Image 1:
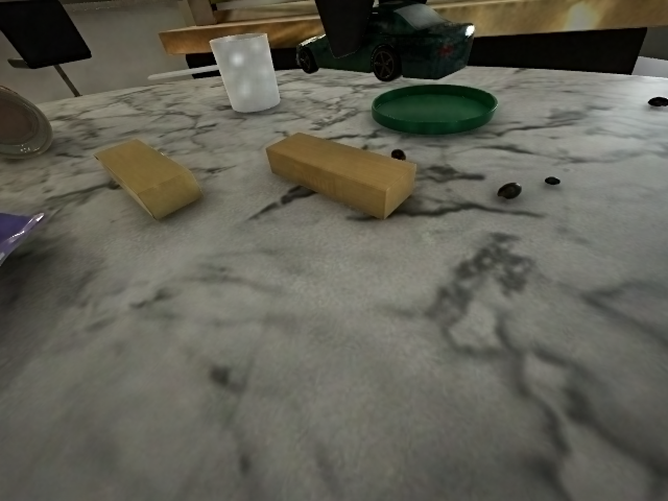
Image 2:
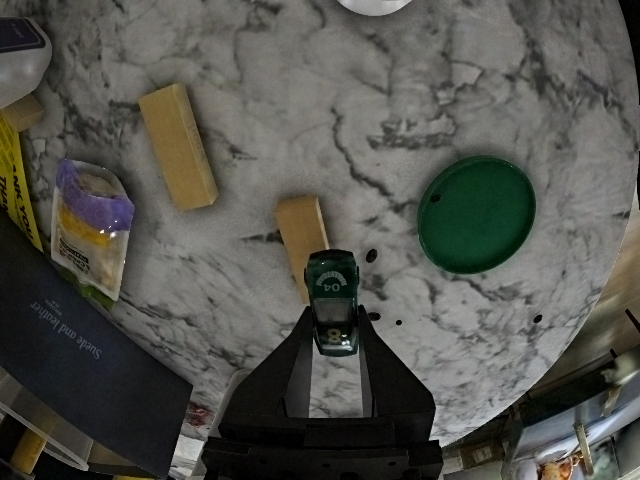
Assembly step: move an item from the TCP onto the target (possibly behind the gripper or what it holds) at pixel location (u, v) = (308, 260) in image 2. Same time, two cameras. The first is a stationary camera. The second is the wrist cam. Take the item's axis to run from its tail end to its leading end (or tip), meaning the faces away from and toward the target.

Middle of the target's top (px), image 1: (333, 155)
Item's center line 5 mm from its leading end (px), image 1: (360, 55)
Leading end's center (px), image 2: (334, 295)
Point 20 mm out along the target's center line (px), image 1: (329, 109)
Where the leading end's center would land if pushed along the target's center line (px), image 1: (361, 145)
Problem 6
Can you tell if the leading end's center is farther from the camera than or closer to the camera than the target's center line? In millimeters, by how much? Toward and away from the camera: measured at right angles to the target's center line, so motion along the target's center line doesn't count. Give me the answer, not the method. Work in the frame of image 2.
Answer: Farther, 1 mm
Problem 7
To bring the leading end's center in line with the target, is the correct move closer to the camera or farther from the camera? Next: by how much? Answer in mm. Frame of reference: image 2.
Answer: Closer, 1 mm
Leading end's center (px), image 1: (361, 70)
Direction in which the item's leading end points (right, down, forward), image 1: [0.10, 0.69, 0.72]
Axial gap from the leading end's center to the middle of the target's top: 31 mm
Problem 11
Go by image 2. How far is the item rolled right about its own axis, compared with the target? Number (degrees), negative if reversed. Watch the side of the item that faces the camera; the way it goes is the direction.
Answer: 6.4
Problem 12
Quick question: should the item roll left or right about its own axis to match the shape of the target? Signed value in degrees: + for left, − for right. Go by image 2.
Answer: 6.4
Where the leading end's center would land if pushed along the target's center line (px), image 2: (334, 263)
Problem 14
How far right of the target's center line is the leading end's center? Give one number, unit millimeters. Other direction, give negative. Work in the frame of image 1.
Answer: 14
